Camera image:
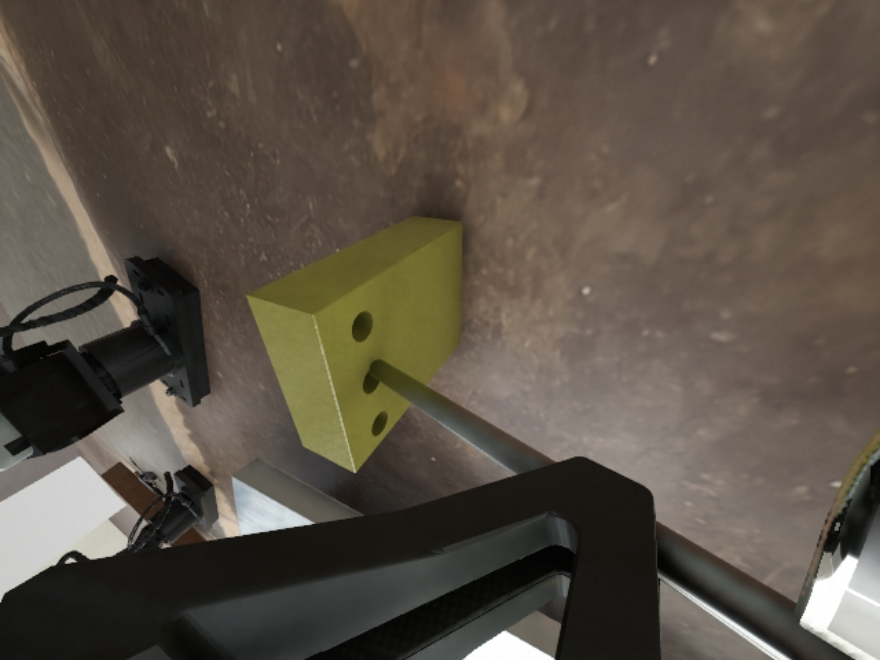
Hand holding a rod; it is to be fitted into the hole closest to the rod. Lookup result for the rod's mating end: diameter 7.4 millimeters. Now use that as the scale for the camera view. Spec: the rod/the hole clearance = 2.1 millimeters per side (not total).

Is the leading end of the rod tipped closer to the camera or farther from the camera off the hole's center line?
farther
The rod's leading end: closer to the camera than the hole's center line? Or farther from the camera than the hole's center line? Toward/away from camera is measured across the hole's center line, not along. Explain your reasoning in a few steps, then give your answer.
Leading end at (376, 367), hole at (372, 380)
Gap along the axis ≈ 1.5 mm
Pushed straight in, it lands at (373, 366)
Its miss has a component of 3.7 px closer to the camera
Scale that way ≈ 1.36 px/mm
Offset = 3.7 / 1.36 = 2.7 mm
So: closer
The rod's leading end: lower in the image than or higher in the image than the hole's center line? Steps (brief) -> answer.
Leading end at (376, 367), hole at (372, 380)
Gap along the axis ≈ 1.5 mm
Pushed straight in, it lands at (373, 366)
Its miss has a component of 13.4 px up in the image
Scale that way ≈ 2.57 px/mm
Offset = 13.4 / 2.57 = 5.2 mm
So: higher
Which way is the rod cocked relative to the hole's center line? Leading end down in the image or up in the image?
up
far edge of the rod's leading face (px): (383, 370)
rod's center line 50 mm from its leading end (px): (456, 419)
